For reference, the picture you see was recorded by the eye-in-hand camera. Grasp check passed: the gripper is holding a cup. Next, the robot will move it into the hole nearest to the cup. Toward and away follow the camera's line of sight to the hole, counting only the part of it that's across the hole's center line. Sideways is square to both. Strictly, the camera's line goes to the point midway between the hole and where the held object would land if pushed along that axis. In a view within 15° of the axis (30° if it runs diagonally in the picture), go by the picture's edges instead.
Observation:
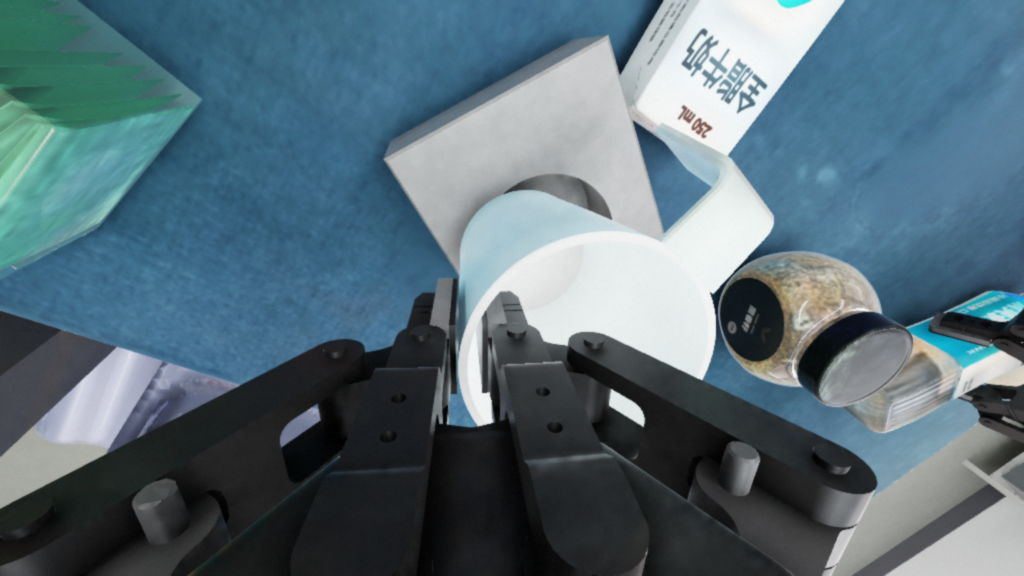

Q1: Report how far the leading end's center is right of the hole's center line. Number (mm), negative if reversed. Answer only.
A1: -14

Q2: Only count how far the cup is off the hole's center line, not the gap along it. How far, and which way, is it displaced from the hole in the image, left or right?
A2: 14 mm left

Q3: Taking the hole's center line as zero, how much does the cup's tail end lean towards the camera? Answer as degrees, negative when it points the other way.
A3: 6
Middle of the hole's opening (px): [547, 243]
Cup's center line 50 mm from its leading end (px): [548, 292]
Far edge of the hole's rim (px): [575, 292]
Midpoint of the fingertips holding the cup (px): [467, 312]
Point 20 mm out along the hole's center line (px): [558, 259]
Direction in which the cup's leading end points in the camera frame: [-0.17, -0.38, 0.91]
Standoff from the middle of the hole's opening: 6 mm
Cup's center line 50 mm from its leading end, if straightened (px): [549, 303]
